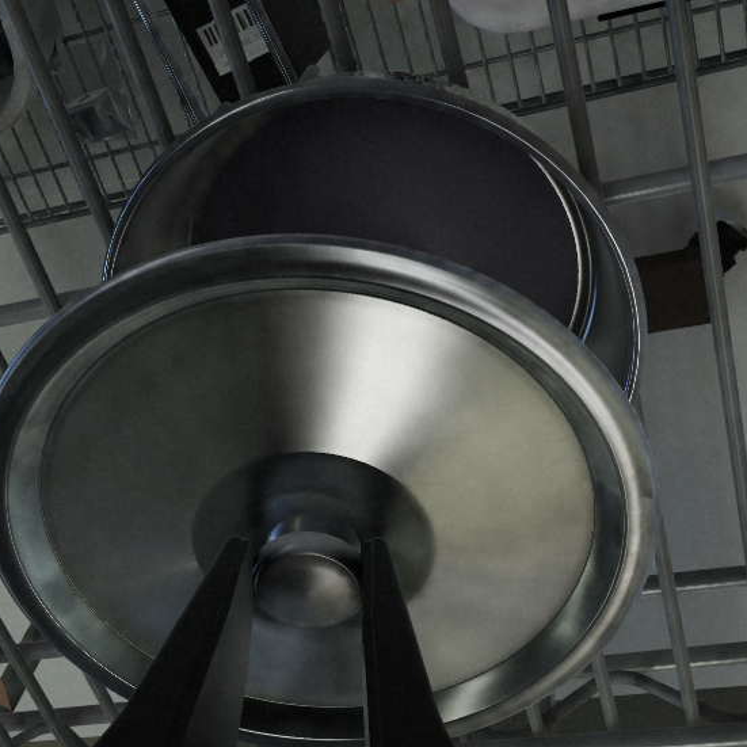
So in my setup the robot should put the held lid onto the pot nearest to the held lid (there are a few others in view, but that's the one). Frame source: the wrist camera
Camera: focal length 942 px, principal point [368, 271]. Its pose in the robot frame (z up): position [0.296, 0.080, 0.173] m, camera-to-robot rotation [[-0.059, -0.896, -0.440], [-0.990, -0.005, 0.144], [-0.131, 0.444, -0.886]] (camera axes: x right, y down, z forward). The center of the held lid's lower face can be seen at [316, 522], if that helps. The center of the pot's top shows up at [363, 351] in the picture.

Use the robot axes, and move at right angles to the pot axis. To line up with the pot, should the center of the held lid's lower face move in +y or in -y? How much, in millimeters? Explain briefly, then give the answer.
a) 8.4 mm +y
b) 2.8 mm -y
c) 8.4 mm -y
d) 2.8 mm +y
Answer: Move right ≈ 0.4 mm, along [-0.28, -0.96, 0.00]
Move away from the camera ≈ -8.7 mm, along [-0.96, 0.28, 0.00]
y: 0.4 × -0.96 + -8.7 × 0.28 = -2.8 mm
Answer: b
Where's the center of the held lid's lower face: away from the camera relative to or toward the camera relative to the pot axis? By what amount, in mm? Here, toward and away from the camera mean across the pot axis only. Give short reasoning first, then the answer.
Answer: Leading end at [316, 522], pot at [363, 351]
Gap along the axis ≈ 35.7 mm
Pushed straight on, it lands at [351, 389]
Its miss has a component of 40.4 px away from the camera
Scale that way ≈ 4.63 px/mm
Offset = 40.4 / 4.63 = 8.7 mm
Answer: Away, 8.7 mm
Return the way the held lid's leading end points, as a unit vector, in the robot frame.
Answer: [0.05, 0.09, -0.99]
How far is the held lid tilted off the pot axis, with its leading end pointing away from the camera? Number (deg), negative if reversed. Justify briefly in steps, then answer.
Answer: Leading end at [316, 522]
10 mm back along its center line: [310, 573]
If it were straight, that would be at [303, 571]
The difference has a component of 1.0 px away from the camera
At about 5.25 px/mm, that's 1.0 / 5.25 = 0.2 mm
Its back end leans asin(0.2 / 10) = 1° that way, so its leading end points toward the camera
Answer: -1
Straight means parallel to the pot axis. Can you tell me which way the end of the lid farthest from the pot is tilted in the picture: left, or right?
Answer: Right
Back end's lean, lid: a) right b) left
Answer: a
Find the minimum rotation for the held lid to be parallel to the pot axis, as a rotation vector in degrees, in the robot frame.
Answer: [-5, 3, 0]
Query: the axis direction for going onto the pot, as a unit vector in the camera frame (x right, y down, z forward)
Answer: [0.13, -0.44, 0.89]
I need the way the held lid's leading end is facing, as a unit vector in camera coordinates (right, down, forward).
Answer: [0.04, -0.48, 0.87]
